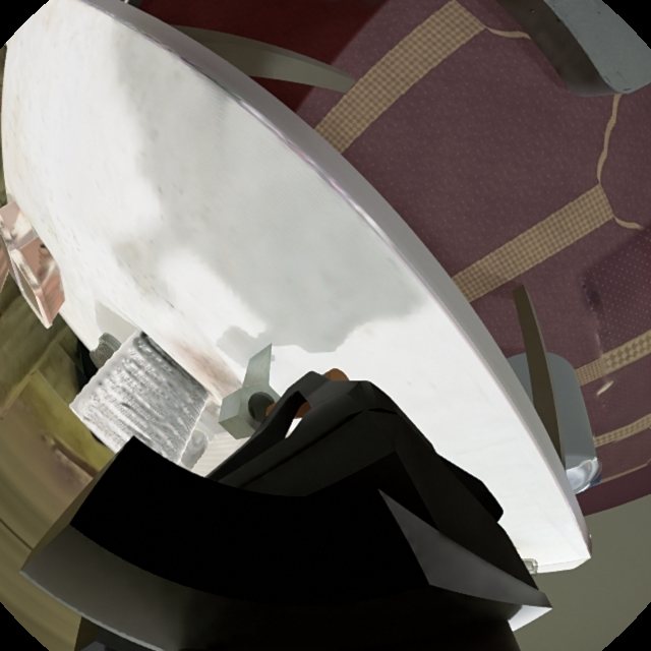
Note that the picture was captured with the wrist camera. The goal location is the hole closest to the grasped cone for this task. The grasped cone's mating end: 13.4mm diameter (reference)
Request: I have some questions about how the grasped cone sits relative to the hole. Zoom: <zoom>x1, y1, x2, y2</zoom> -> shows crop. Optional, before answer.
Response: <zoom>220, 370, 330, 480</zoom>
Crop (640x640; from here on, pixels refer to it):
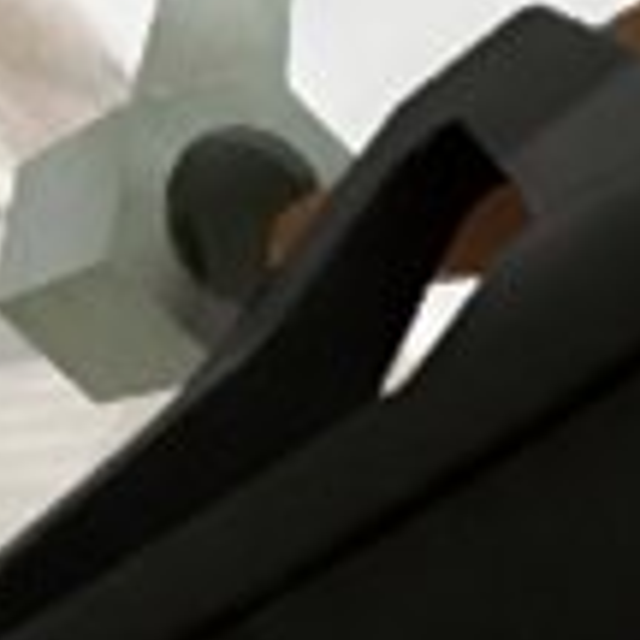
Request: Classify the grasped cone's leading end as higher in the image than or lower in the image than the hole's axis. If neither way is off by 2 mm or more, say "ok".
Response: Lower
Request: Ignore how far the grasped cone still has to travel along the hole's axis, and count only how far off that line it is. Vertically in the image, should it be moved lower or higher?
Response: Higher
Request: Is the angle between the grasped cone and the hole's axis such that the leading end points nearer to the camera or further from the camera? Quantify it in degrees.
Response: Nearer, 15.4°
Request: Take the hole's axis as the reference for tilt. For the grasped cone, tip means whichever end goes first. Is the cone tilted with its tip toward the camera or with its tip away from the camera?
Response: It's tilted 15.4° with its tip toward the camera.
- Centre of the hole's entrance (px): (249, 215)
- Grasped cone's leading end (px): (297, 258)
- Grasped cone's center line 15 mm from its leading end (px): (437, 209)
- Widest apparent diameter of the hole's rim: 188 px
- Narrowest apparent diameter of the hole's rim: 161 px
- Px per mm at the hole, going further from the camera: 10.6
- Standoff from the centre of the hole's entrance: 5 mm
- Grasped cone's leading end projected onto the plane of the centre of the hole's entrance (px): (267, 268)
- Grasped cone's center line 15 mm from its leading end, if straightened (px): (398, 223)
